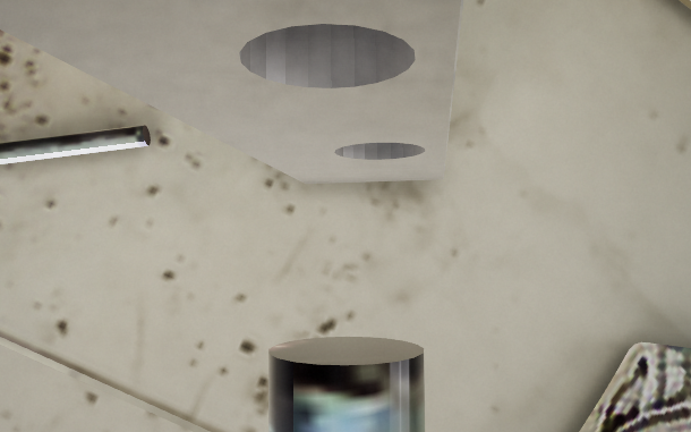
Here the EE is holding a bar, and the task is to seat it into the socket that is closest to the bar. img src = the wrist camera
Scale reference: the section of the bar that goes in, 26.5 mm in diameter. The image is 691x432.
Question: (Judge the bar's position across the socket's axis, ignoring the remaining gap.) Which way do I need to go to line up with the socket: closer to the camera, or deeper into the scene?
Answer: Closer to the camera.
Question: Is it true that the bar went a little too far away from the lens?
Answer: Yes
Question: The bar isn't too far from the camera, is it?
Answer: Yes, it is.
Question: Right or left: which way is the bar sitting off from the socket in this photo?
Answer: right
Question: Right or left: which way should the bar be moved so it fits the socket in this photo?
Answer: left
